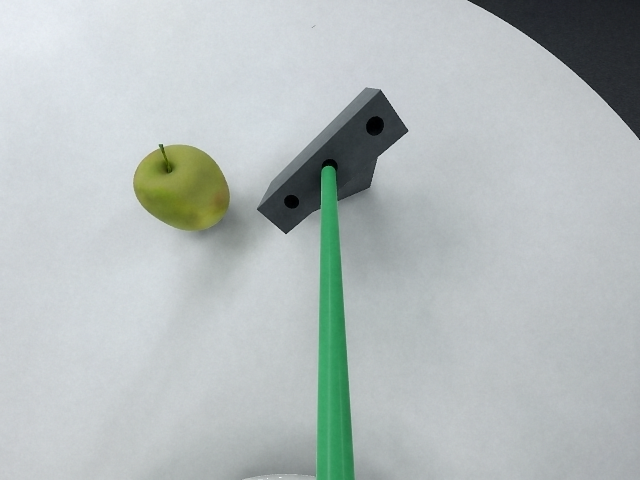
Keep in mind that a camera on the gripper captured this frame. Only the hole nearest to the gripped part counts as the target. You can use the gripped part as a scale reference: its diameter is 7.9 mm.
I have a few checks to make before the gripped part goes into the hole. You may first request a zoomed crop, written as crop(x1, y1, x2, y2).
crop(280, 120, 380, 220)
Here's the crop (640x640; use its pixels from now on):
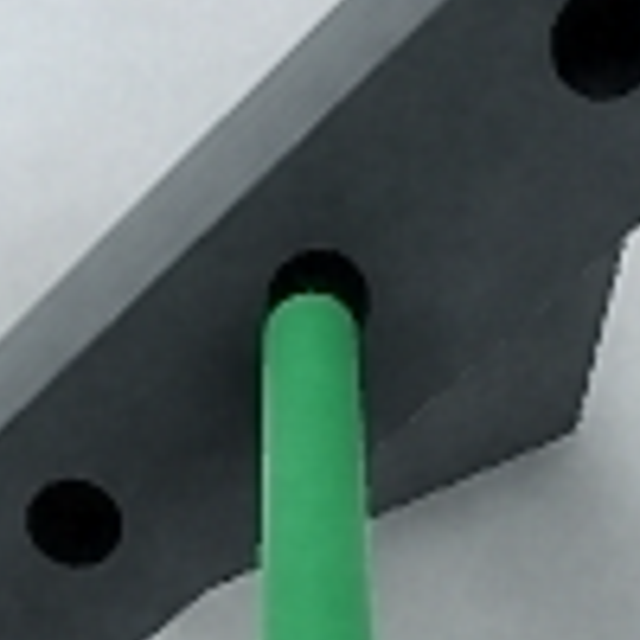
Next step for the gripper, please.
Swing the gripped part's back end 12 degrees towards the camera, pivoting on its leading end. Move the gripped part 1 mm right and 1 mm towards the camera. Then guide it straight in.
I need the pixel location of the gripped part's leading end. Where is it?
(310,335)
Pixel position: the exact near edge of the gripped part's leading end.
(308,293)
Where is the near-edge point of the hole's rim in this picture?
(315,249)
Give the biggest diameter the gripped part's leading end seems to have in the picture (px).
90 px
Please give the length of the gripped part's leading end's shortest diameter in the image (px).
81 px
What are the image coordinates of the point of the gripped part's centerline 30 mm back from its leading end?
(315,542)
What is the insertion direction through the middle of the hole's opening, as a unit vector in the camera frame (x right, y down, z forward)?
[0.02, -0.55, 0.84]
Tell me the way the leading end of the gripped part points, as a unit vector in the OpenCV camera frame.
[0.01, -0.70, 0.71]
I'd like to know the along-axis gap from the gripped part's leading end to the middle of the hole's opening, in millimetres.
6 mm
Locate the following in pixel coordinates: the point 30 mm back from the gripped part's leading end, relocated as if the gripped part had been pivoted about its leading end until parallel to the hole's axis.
(315,467)
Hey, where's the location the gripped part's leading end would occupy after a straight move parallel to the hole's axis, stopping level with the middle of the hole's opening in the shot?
(309,312)
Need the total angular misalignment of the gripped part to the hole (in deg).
12 degrees
